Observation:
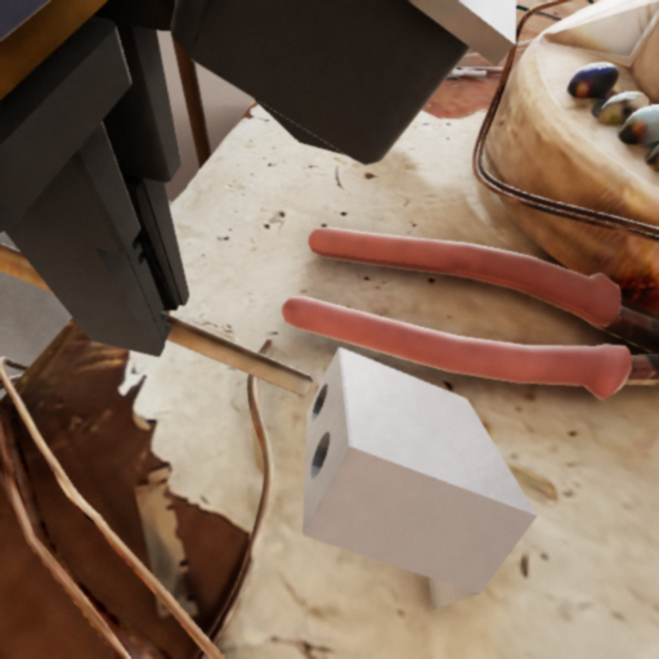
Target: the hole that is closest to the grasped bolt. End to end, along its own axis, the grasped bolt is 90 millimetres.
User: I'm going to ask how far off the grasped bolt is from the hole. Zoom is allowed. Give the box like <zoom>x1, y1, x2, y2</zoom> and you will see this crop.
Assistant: <zoom>180, 290, 370, 480</zoom>
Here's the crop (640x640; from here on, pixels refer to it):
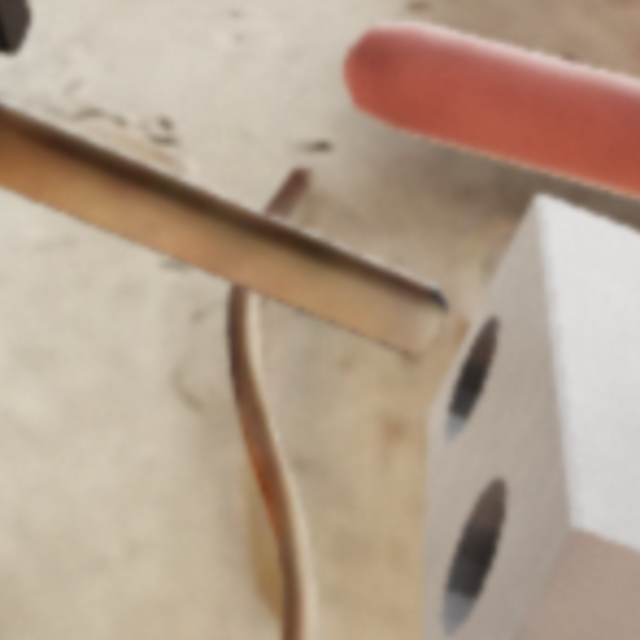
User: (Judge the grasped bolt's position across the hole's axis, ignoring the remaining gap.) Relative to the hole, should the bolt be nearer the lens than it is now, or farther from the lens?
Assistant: Farther
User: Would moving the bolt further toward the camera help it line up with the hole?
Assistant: No
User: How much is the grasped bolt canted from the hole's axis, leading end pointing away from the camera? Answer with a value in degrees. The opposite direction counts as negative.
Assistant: 5
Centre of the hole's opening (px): (471, 378)
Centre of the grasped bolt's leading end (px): (435, 326)
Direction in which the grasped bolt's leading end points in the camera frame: [0.88, 0.41, 0.25]
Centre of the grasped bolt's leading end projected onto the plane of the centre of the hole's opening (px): (501, 351)
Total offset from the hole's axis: 7 mm
